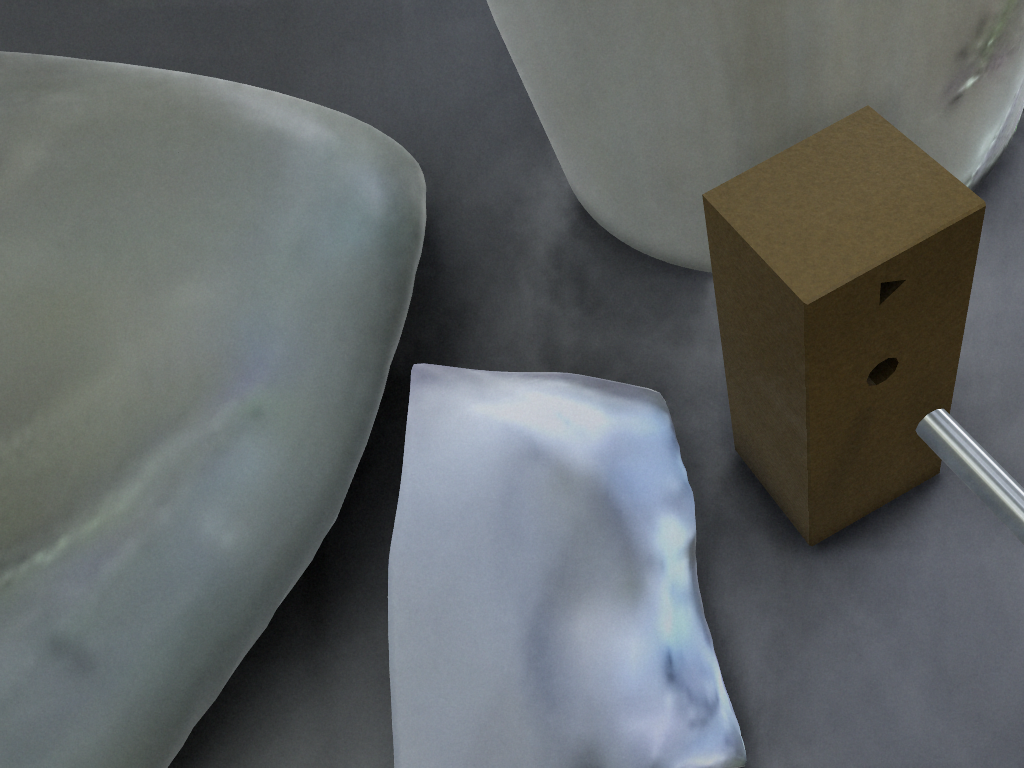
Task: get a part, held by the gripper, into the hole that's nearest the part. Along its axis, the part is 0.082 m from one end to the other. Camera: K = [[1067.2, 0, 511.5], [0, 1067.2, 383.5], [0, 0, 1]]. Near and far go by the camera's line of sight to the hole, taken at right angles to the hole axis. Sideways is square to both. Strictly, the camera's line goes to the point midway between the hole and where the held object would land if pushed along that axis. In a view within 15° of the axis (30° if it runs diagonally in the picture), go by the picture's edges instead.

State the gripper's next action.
It's lined up and straight, so guide it straight in.
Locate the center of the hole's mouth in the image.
(882, 371)
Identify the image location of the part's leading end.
(930, 421)
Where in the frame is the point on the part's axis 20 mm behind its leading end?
(1019, 512)
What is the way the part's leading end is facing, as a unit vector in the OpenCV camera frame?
[-0.43, -0.66, 0.62]
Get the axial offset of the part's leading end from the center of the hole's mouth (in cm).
1.19 cm
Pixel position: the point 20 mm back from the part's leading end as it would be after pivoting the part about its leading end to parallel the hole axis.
(1018, 514)
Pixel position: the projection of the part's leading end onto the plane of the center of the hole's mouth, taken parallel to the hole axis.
(883, 372)
